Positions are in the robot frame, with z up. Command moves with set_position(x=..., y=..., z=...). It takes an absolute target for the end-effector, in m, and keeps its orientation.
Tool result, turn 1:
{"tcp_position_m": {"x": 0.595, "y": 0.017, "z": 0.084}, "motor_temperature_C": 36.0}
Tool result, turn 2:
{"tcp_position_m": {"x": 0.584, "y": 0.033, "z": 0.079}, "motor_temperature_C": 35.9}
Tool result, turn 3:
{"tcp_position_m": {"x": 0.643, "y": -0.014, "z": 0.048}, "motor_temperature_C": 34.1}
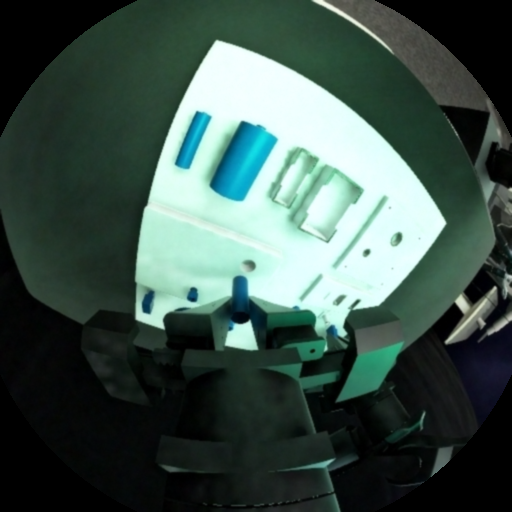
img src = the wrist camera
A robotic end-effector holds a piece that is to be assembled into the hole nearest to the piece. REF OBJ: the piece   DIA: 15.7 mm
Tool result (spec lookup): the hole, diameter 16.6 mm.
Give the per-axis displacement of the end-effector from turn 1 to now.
{"x": 0.048, "y": -0.031, "z": -0.036}

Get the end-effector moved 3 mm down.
set_position(x=0.643, y=-0.014, z=0.045)
